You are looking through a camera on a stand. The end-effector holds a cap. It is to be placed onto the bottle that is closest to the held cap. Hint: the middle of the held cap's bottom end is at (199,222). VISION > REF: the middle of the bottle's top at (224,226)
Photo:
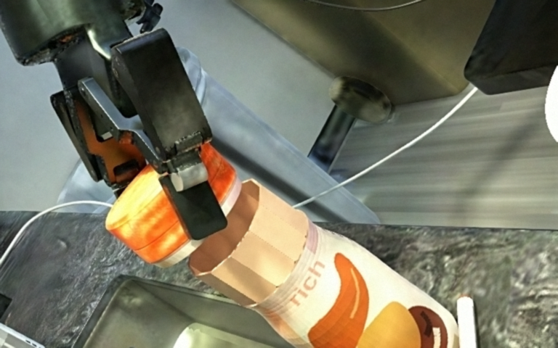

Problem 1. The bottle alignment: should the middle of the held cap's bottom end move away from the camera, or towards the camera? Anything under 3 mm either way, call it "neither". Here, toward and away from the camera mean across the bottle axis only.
neither
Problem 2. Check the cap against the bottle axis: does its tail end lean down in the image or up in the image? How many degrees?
9° up
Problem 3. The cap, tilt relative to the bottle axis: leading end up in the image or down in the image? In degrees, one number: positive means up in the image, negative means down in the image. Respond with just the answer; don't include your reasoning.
-9
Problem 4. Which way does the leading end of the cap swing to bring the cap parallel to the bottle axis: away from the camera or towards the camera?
Away
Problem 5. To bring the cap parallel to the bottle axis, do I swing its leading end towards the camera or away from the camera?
Away
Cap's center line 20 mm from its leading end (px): (173,199)
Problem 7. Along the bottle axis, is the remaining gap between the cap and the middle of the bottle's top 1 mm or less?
No
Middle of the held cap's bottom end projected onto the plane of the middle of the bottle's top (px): (217,234)
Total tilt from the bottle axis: 11°
